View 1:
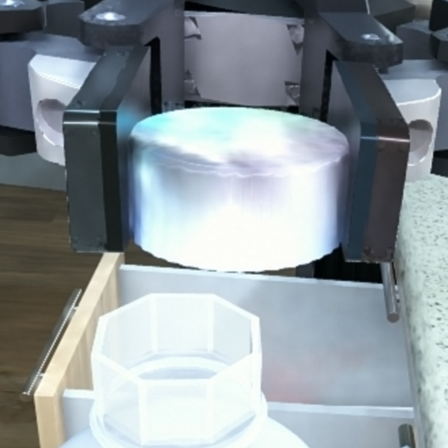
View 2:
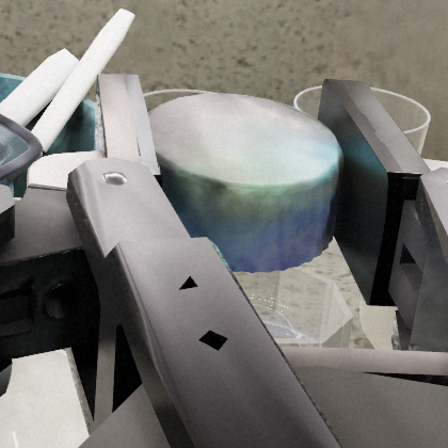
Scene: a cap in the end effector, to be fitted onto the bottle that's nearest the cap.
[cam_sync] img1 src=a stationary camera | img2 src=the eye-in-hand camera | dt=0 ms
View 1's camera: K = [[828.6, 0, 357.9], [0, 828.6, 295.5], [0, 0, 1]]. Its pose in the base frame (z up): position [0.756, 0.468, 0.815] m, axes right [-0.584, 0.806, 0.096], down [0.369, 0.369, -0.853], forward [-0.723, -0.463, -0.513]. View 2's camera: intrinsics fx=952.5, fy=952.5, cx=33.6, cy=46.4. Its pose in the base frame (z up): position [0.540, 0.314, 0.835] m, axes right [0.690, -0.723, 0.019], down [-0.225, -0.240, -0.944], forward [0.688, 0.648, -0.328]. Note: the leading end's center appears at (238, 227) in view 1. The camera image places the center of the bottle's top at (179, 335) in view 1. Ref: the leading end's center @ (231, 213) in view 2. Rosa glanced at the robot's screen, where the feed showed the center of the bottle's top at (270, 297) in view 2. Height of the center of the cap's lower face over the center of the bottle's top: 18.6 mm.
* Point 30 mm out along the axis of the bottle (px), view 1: (175, 165)
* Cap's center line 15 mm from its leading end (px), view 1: (239, 134)
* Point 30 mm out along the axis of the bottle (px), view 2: (288, 145)
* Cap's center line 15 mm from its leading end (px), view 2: (240, 136)
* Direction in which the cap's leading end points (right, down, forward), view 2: [-0.03, 0.92, 0.40]
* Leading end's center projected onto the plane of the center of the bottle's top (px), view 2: (221, 307)
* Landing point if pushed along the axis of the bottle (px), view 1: (236, 325)

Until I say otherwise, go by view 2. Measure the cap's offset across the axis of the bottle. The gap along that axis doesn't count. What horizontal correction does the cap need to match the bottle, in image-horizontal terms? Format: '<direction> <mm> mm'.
right 8.1 mm

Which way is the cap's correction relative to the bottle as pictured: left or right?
Right

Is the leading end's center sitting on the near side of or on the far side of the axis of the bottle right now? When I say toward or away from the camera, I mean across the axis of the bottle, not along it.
Near side

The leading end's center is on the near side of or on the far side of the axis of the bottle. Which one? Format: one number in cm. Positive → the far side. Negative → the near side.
-0.55

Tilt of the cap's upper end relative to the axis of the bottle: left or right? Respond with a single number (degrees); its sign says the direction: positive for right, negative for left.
1.5

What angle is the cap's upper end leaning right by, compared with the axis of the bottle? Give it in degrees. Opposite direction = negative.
1.5

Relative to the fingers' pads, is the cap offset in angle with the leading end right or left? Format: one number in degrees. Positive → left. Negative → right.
0.6

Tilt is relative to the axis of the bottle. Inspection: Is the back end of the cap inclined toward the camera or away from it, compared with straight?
The back end is inclined 3.9° toward the camera.

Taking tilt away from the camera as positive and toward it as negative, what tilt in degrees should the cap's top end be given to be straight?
+3.9°

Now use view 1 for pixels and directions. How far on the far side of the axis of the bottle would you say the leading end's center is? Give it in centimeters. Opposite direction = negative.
0.30

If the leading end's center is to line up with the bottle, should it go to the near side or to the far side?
Near side

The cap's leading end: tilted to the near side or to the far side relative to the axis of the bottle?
Near side

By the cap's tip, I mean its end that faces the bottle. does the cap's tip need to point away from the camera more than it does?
yes
